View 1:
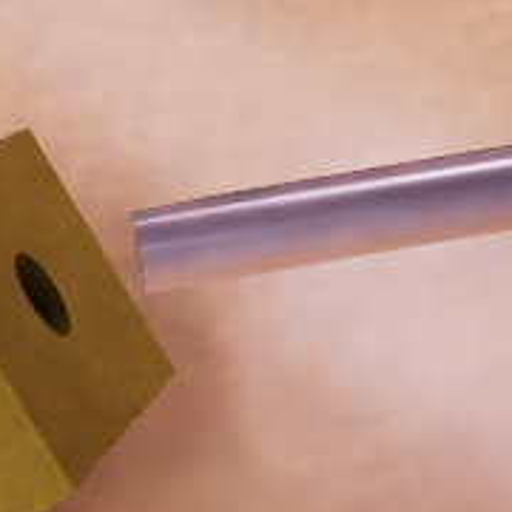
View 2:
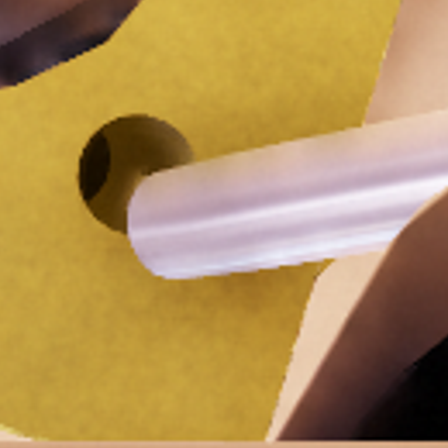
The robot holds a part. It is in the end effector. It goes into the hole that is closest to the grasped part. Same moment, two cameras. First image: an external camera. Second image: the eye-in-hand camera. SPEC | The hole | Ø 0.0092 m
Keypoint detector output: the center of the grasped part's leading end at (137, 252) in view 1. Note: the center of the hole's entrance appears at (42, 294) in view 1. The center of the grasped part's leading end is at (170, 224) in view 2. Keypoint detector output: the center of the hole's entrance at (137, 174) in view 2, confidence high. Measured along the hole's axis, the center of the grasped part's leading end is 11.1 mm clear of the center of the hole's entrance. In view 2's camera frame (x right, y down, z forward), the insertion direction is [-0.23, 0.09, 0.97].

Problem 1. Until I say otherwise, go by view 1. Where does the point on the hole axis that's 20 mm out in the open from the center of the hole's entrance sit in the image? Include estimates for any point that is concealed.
(218, 193)
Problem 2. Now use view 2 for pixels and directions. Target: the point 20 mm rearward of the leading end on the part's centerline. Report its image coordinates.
(356, 190)
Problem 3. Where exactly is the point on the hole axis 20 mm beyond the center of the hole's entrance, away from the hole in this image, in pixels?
(200, 187)
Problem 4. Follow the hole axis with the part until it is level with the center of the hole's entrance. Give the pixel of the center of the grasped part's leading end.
(137, 215)
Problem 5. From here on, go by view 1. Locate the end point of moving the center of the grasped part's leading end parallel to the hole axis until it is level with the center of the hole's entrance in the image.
(39, 308)
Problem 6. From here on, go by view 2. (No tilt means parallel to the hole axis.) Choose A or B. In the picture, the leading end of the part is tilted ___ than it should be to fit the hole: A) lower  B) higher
A
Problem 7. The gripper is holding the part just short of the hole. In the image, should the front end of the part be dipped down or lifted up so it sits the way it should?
up
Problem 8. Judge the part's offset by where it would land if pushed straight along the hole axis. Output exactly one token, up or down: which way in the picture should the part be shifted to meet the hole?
up
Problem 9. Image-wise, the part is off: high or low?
Low
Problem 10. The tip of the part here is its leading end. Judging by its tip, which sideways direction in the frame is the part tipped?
Left
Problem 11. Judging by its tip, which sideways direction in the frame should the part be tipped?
Right
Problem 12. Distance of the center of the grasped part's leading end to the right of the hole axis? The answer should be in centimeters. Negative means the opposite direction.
0.00
